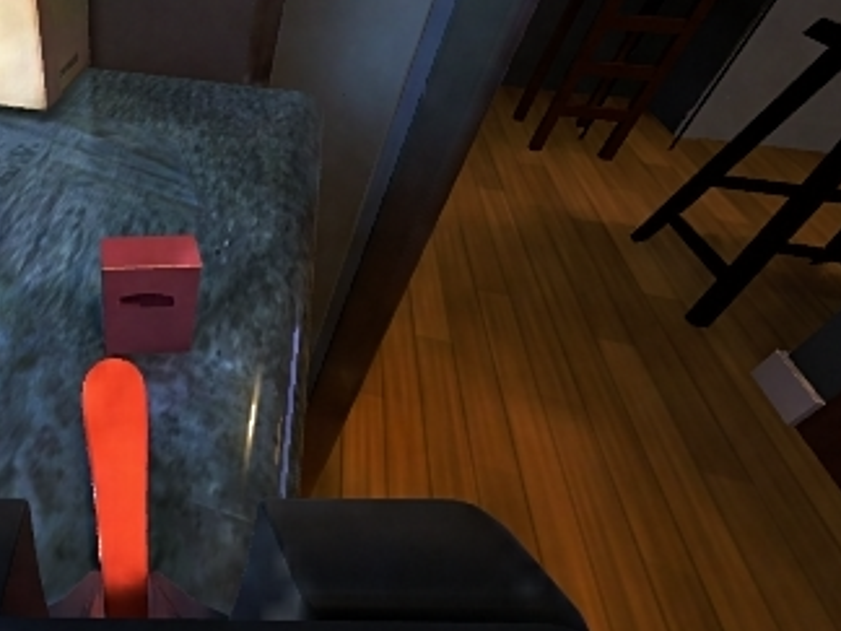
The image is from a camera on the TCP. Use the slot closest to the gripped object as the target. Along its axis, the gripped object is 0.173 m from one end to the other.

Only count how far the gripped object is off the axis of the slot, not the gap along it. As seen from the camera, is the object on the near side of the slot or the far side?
far
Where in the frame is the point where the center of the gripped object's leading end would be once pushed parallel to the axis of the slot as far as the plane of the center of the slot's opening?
(110,309)
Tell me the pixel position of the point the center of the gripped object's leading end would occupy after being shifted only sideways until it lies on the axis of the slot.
(153,353)
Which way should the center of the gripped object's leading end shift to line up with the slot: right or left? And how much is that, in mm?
right, 14.9 mm
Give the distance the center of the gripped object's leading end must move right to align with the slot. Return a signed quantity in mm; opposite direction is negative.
14.9
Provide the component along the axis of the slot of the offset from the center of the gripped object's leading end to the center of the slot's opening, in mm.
26.5 mm
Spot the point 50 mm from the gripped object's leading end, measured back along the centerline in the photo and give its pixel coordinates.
(123,500)
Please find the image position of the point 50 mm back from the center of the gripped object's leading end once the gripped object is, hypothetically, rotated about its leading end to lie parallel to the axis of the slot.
(121,500)
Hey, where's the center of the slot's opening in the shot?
(146,300)
